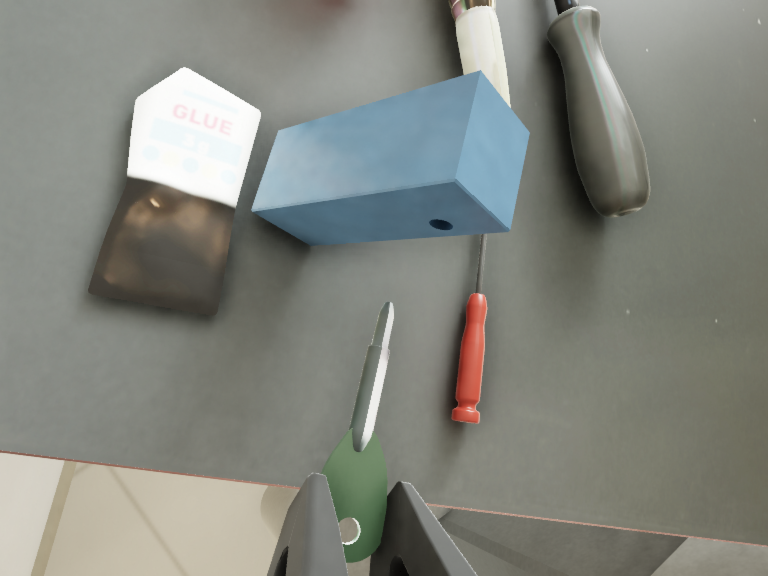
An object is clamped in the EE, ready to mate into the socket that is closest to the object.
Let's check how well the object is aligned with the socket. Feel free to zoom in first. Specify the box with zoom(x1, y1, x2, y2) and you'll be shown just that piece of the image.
zoom(310, 150, 580, 420)
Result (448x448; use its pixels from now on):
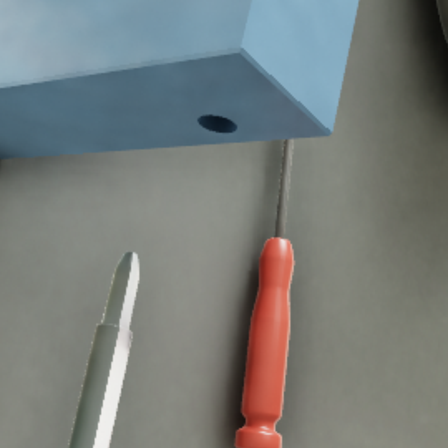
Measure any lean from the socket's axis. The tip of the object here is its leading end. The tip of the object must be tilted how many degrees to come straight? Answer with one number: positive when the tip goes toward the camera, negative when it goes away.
+5°
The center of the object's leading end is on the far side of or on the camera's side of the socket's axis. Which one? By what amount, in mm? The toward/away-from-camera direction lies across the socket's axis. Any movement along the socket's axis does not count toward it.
1.8 mm to the far side
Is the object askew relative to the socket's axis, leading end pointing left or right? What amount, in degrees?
2° left
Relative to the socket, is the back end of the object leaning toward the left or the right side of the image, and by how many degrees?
Toward the right side, 2 degrees
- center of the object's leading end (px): (131, 252)
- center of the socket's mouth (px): (217, 124)
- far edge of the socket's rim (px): (214, 131)
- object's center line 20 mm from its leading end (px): (103, 377)
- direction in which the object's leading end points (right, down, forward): [0.21, -0.91, 0.36]
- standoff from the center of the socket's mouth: 23.6 mm
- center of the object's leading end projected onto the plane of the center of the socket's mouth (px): (166, 116)
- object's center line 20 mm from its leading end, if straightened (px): (99, 378)
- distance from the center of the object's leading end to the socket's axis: 8.5 mm
